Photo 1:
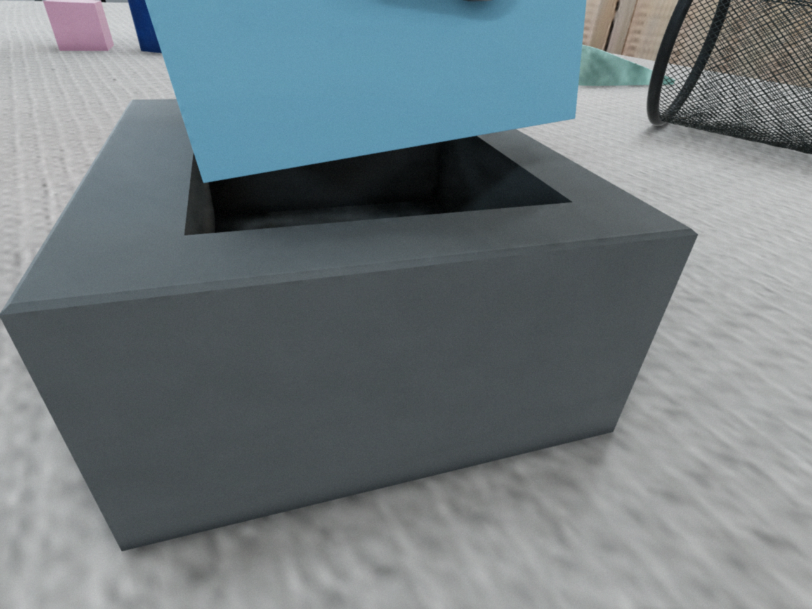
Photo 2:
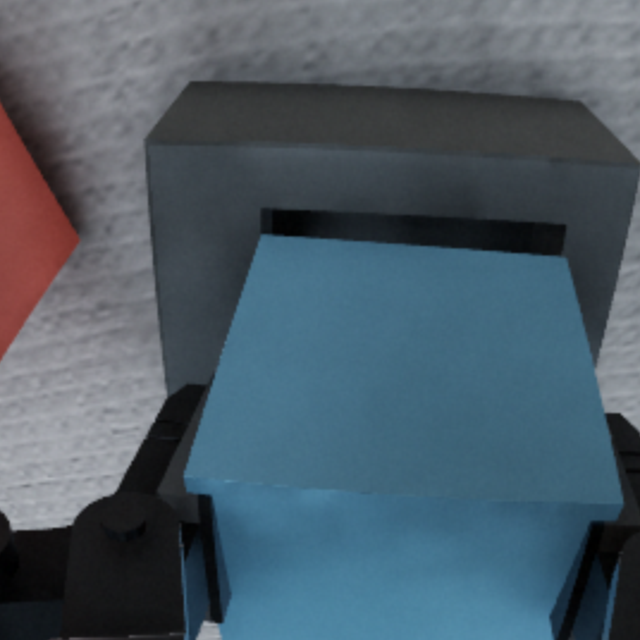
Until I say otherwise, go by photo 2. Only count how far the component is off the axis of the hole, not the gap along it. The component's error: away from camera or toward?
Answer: Toward the camera.

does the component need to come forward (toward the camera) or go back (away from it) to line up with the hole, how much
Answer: back, 1 mm

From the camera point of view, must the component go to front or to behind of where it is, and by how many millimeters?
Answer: To behind, 1 mm

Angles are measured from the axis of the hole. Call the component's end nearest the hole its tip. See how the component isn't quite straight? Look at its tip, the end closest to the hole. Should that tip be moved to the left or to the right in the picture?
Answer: Left

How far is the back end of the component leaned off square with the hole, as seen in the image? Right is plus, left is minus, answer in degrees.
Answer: -6°

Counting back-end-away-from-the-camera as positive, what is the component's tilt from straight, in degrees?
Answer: 6 degrees
